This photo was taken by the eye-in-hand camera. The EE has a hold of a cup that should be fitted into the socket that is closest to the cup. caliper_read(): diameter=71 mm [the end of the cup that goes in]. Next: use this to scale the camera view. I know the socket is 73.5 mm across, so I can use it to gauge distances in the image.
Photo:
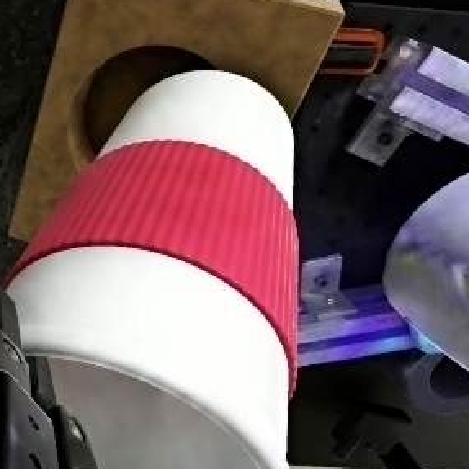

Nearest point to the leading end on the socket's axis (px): (146, 139)
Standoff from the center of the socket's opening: 7.7 mm
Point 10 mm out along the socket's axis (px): (145, 141)
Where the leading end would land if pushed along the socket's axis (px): (204, 141)

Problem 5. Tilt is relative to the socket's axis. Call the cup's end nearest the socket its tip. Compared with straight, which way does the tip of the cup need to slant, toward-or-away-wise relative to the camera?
Away from the camera

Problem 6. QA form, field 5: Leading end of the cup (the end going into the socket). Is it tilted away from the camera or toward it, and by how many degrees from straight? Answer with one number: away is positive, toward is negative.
-13°
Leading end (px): (202, 146)
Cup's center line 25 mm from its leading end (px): (190, 179)
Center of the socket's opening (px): (149, 134)
